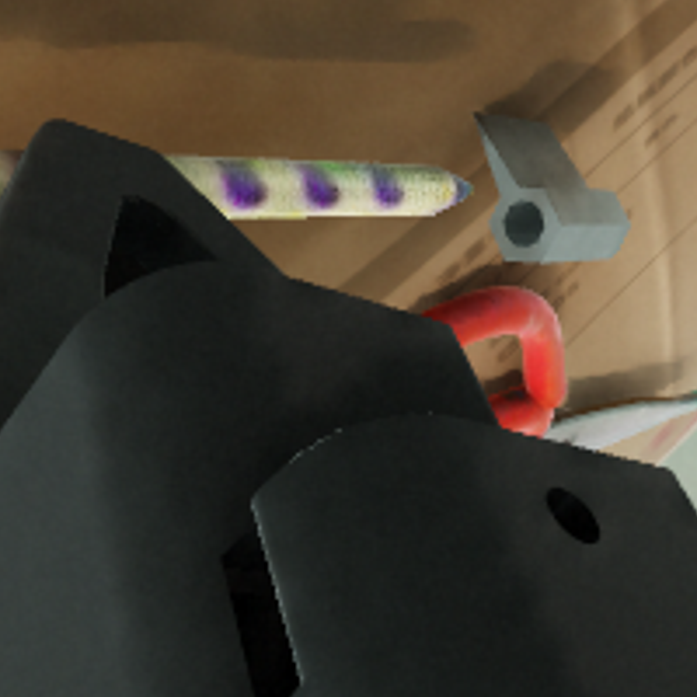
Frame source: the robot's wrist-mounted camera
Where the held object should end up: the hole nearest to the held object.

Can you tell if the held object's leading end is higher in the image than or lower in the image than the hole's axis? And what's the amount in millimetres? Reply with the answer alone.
higher, 5.2 mm
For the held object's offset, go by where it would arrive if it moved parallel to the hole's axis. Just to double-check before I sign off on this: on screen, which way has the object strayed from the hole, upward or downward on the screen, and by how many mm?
Upward, 5.2 mm
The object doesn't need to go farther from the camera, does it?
Yes, it does.
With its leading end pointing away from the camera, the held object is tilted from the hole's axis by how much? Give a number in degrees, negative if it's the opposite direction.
-3
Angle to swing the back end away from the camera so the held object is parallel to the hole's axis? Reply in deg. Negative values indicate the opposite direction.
-3
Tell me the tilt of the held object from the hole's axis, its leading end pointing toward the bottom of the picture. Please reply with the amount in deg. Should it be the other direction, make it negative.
-1
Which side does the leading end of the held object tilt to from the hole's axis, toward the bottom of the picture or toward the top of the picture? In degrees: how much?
up, 1°
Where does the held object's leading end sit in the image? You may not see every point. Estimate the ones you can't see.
[469, 190]
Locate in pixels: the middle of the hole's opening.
[523, 223]
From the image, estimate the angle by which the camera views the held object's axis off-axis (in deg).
32°
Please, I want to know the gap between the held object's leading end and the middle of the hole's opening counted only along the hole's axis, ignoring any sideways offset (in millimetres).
28.3 mm
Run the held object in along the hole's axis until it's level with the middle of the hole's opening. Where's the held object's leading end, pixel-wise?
[546, 193]
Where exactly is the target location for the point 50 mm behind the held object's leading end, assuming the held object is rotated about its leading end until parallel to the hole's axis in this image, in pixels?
[279, 181]
